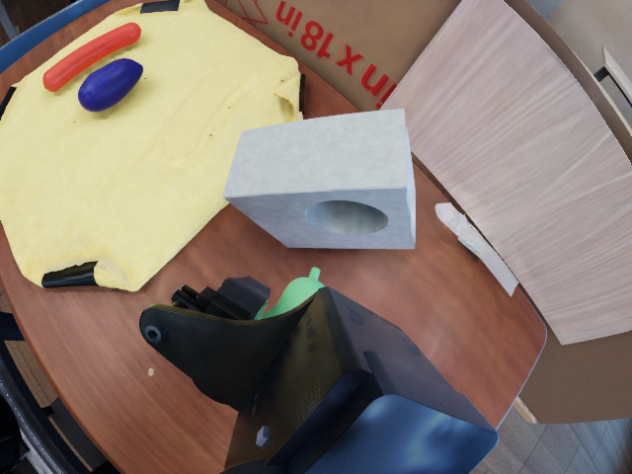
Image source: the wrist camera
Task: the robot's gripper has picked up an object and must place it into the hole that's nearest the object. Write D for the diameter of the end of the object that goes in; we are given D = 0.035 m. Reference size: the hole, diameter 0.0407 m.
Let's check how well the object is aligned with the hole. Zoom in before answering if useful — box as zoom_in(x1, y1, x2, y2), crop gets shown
zoom_in(250, 160, 460, 370)
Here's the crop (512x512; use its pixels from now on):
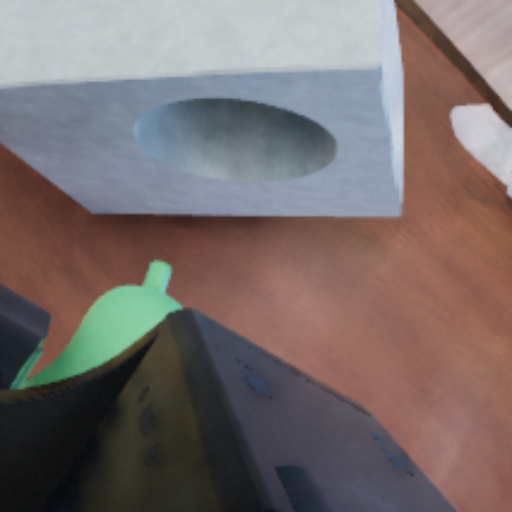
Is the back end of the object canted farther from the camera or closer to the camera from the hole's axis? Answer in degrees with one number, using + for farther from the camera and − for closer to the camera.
-6.7
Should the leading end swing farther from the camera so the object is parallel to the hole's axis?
no
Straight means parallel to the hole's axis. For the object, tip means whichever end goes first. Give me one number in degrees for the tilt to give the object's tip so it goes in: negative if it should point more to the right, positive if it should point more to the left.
+10.5°
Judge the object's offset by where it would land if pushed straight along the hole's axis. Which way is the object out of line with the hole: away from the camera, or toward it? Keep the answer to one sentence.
It is out of line away from the camera.
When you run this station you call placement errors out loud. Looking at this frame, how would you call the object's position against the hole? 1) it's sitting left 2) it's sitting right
1
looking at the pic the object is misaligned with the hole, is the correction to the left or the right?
to the right
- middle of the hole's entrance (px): (234, 145)
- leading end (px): (162, 263)
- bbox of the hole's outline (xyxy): [134, 98, 337, 181]
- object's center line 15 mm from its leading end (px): (137, 335)
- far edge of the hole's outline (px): (227, 179)
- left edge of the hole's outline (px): (132, 133)
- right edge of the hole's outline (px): (335, 157)
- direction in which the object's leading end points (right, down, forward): [0.31, -0.86, 0.41]
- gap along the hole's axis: 24.4 mm
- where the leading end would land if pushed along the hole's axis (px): (177, 147)
